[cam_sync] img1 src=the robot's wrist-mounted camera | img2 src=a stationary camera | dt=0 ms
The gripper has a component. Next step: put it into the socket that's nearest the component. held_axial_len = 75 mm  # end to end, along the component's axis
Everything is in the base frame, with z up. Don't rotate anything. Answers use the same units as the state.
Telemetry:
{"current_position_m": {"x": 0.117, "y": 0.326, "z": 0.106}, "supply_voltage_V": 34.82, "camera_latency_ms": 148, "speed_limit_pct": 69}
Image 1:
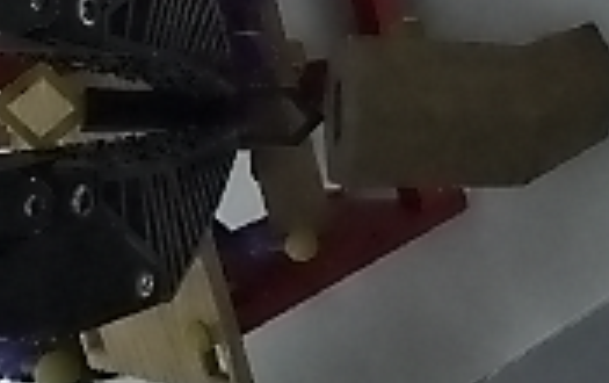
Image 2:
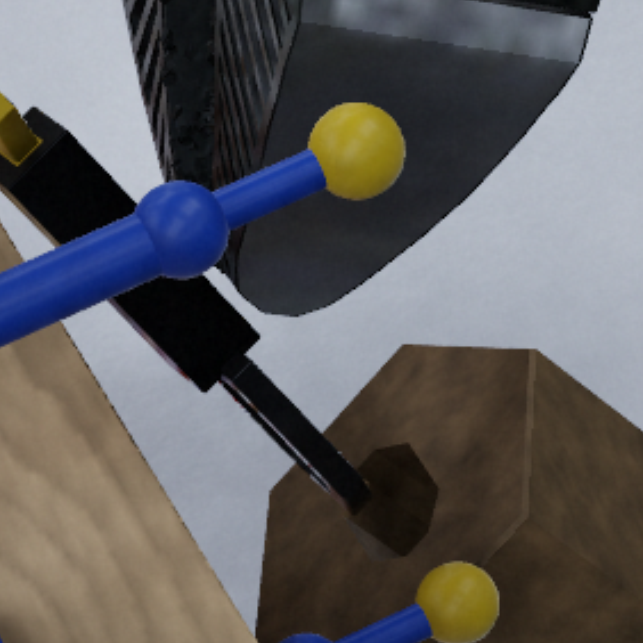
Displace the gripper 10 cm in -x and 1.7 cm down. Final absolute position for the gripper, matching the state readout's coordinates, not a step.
{"x": 0.017, "y": 0.326, "z": 0.089}
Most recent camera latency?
148 ms
